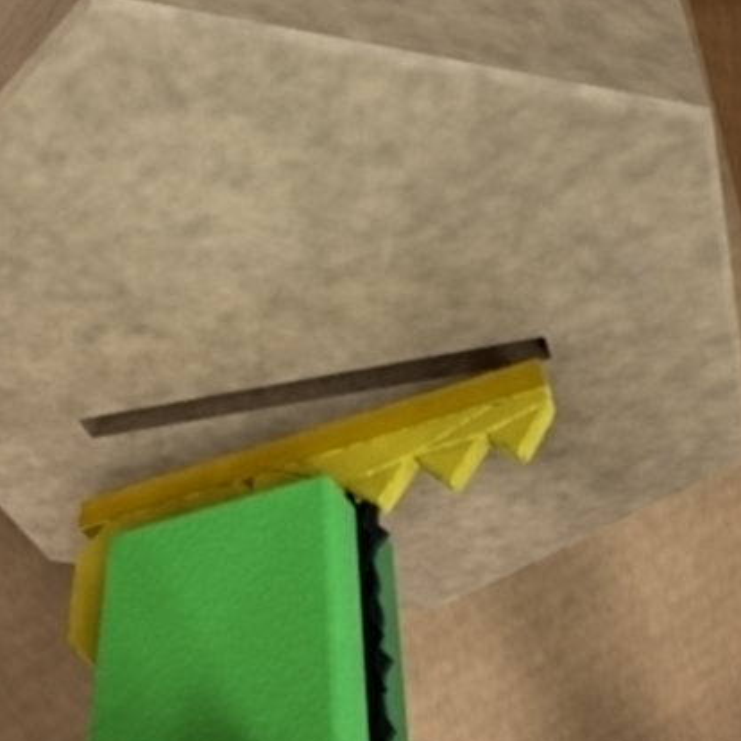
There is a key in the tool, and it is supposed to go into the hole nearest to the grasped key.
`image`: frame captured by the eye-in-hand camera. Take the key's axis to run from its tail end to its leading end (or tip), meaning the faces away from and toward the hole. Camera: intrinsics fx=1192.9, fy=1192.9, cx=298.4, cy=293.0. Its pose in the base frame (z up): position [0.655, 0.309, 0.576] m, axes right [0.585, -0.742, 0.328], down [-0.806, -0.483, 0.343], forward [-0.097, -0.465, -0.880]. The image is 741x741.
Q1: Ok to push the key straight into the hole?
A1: No. Tilt the key's tail end 5° left, pivoting on its leading end. Roll it 6° clockwise, as seen from its tail end. Then slide it straight in.
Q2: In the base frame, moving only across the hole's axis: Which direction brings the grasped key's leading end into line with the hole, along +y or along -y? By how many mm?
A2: 0 mm
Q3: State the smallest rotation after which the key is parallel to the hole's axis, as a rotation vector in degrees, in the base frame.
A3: [-3, -4, -2]
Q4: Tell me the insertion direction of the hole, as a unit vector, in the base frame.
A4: [0.56, 0.00, -0.83]
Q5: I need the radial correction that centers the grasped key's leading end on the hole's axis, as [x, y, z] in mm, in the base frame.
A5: [-0.3, -0.2, -0.2]
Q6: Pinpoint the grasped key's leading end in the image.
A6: (300, 440)
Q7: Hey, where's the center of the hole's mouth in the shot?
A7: (303, 390)
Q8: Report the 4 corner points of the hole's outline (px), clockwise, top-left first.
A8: (76, 419), (544, 335), (551, 359), (91, 438)
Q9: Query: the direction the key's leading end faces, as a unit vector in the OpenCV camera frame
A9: [-0.03, -0.73, 0.69]
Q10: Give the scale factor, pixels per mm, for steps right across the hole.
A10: 9.7
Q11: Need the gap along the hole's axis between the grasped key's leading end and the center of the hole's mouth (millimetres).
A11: 7
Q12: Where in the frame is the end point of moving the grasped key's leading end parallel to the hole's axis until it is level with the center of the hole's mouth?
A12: (304, 388)
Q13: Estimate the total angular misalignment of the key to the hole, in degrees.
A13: 5
